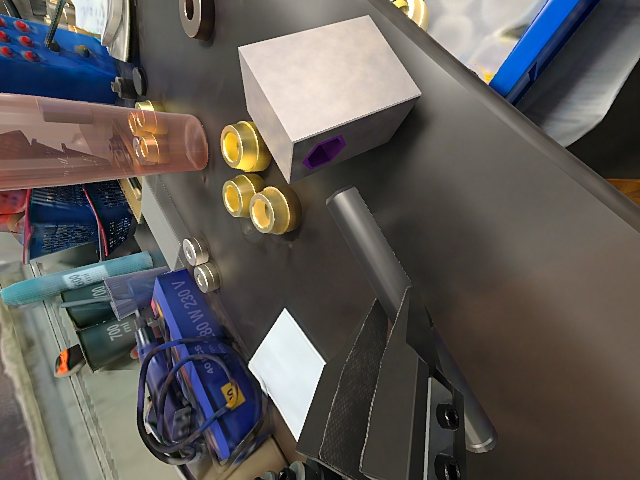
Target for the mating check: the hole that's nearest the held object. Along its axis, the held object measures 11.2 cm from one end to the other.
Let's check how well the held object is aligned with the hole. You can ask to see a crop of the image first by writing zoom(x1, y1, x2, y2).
zoom(180, 90, 420, 330)
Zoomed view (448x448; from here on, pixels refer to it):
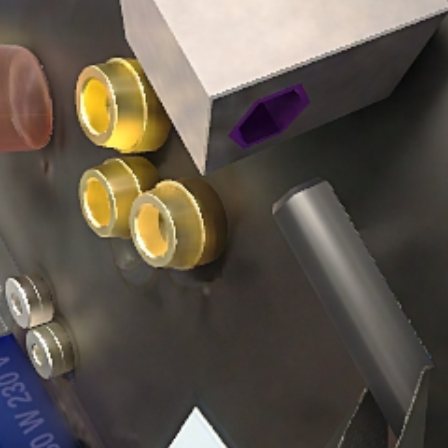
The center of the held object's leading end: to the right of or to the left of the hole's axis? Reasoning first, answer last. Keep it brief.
Leading end at (298, 193), hole at (270, 118)
Gap along the axis ≈ 19.8 mm
Pushed straight in, it lands at (259, 125)
Its miss has a component of 13.3 px to the left
Scale that way ≈ 4.14 px/mm
Offset = 13.3 / 4.14 = 3.2 mm
Final answer: Left
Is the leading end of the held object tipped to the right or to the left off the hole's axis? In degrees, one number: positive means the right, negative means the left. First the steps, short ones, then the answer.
Leading end at (298, 193)
50 mm back along its center line: (405, 381)
If it were straight, that would be at (407, 379)
The difference has a component of 2.5 px to the left
At about 4.48 px/mm, that's 2.5 / 4.48 = 0.6 mm
Its back end leans asin(0.6 / 50) = 1° that way, so its leading end points to the right
Final answer: 1
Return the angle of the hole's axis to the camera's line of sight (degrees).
66°
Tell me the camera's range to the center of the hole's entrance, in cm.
11.8 cm
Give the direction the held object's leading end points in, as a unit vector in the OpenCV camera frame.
[-0.47, -0.87, 0.14]
